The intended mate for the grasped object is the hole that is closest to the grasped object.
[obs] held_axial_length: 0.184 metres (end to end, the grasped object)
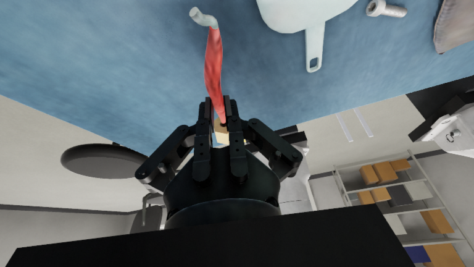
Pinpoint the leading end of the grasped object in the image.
(223, 121)
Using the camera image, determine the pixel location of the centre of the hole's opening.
(223, 124)
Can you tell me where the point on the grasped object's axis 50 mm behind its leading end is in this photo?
(221, 108)
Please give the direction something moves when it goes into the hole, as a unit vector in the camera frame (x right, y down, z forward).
[0.00, 0.50, 0.87]
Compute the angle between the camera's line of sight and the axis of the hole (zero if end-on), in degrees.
33 degrees
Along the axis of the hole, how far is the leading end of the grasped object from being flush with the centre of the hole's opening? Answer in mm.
Hard to tell at this size: about 0 to 29 mm. A closer look would help.
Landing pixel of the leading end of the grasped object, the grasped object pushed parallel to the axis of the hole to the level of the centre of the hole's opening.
(223, 125)
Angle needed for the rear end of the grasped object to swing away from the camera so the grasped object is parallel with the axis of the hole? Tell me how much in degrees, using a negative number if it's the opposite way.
16
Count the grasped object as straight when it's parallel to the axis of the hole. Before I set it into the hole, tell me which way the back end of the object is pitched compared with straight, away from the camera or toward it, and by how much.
Toward the camera by 16°
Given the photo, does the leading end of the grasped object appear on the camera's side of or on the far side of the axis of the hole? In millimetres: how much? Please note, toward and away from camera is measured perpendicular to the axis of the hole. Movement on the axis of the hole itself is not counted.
camera's side, 2 mm
